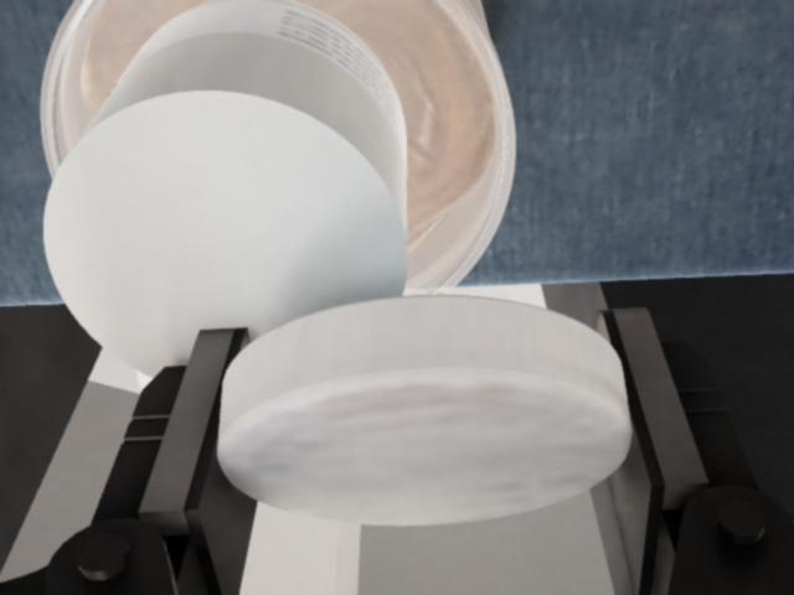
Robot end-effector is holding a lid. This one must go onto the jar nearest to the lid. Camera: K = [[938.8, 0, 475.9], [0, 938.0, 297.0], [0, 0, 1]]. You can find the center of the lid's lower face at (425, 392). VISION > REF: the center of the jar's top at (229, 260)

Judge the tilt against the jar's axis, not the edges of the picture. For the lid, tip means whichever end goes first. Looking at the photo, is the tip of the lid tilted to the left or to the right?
To the left.
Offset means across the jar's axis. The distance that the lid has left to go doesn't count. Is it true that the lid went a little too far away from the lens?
Yes
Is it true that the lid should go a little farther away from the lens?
No
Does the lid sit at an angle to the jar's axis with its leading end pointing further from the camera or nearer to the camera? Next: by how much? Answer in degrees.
Nearer, 26.6°
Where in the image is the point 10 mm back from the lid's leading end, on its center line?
(428, 464)
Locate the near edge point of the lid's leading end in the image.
(469, 293)
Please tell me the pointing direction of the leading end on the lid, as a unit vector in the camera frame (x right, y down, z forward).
[-0.06, -0.86, 0.50]
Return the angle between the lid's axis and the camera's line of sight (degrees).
65.6°
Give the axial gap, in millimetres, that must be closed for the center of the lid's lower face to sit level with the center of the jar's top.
14.0 mm
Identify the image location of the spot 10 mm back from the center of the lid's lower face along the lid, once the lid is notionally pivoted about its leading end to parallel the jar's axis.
(427, 442)
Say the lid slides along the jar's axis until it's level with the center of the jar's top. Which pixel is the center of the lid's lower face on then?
(423, 331)
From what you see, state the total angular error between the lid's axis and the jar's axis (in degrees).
27.0°
